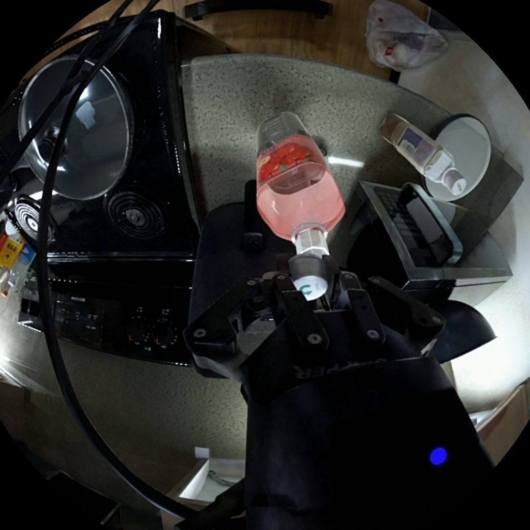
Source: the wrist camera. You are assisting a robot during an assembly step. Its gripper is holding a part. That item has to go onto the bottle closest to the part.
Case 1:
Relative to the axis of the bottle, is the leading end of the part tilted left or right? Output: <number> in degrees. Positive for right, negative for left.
-1
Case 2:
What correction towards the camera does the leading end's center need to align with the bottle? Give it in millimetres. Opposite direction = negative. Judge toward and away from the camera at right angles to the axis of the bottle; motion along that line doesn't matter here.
3.2
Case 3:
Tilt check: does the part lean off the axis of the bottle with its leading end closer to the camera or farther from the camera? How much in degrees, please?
Farther, 9°
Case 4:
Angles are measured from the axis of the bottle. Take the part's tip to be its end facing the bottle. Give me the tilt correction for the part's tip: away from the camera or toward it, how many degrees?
Toward the camera, 9°
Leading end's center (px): (304, 266)
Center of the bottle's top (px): (313, 257)
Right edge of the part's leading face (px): (323, 263)
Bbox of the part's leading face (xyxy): [285, 252, 323, 279]
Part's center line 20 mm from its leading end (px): (307, 286)
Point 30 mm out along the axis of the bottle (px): (319, 289)
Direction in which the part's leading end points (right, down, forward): [0.00, -0.71, 0.71]
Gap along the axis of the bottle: 5.9 mm
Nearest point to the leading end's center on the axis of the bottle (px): (314, 262)
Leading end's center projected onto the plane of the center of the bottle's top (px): (303, 261)
